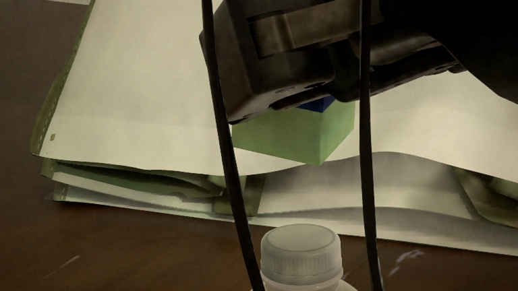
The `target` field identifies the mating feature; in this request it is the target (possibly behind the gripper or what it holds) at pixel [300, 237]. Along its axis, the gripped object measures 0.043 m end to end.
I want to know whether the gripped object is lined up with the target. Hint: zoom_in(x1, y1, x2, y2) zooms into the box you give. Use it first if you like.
zoom_in(160, 20, 410, 270)
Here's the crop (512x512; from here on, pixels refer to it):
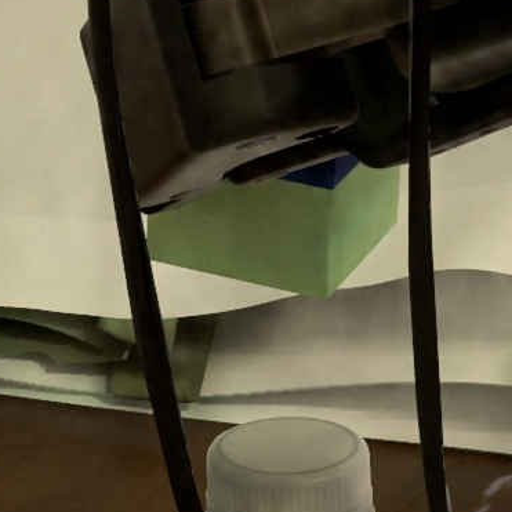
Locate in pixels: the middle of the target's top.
[287, 444]
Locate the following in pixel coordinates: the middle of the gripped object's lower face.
[273, 241]
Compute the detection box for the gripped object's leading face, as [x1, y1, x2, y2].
[145, 186, 397, 301]
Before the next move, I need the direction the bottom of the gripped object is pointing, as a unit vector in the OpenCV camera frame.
[-0.03, 0.90, 0.44]
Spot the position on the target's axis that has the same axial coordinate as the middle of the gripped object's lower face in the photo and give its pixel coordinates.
[281, 238]
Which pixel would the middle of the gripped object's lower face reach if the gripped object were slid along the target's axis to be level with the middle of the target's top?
[279, 449]
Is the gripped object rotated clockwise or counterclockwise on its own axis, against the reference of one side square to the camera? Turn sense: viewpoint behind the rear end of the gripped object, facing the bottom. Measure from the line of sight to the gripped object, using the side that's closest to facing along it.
clockwise
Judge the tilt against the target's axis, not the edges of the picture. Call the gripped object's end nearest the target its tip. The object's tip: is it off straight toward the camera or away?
Away, by 6.4°.
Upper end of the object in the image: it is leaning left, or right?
right
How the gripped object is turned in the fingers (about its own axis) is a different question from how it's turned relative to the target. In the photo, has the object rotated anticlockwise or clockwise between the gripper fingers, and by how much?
It has rotated 33.1° anticlockwise between the fingers.
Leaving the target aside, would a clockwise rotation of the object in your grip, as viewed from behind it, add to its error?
No
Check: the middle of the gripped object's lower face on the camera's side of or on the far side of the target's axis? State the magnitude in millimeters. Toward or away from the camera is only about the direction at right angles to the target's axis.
1.7 mm to the camera's side
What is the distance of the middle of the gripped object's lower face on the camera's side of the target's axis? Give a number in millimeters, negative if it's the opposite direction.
1.7
